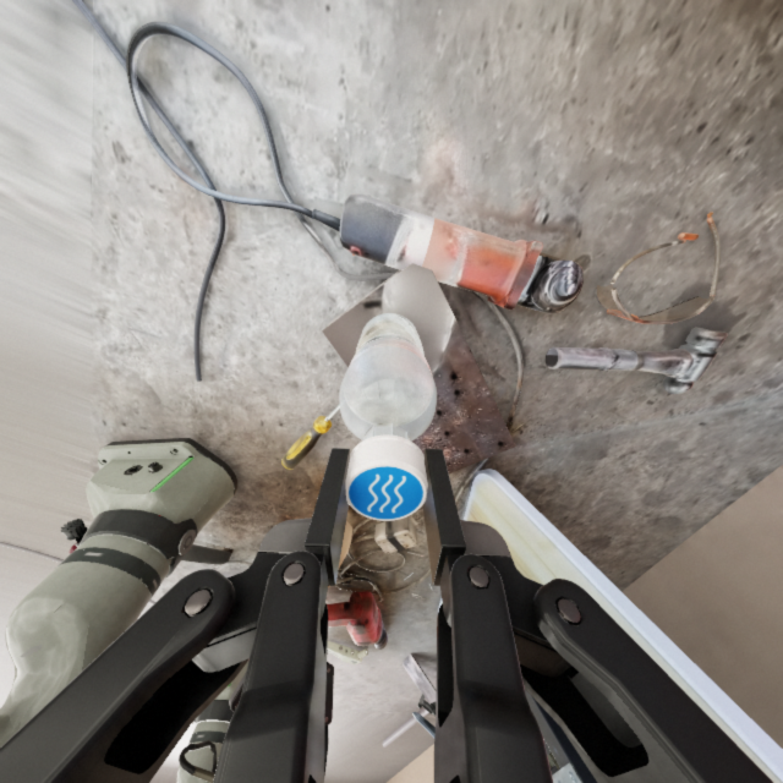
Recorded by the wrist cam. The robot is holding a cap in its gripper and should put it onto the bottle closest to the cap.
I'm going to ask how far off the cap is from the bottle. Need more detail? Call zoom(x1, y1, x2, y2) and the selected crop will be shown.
zoom(270, 320, 480, 530)
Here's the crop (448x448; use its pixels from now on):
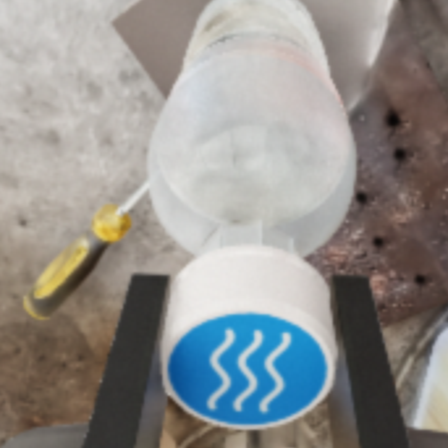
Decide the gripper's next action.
Shift the cap 16.9 mm away from the camera. Then guide it straight on.
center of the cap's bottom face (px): [249, 312]
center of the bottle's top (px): [248, 285]
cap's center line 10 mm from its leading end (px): [248, 354]
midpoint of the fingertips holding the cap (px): [248, 315]
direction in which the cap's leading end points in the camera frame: [0.00, -0.46, 0.89]
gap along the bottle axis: 27.6 mm
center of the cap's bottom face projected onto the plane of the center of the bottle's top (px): [250, 228]
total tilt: 0 degrees
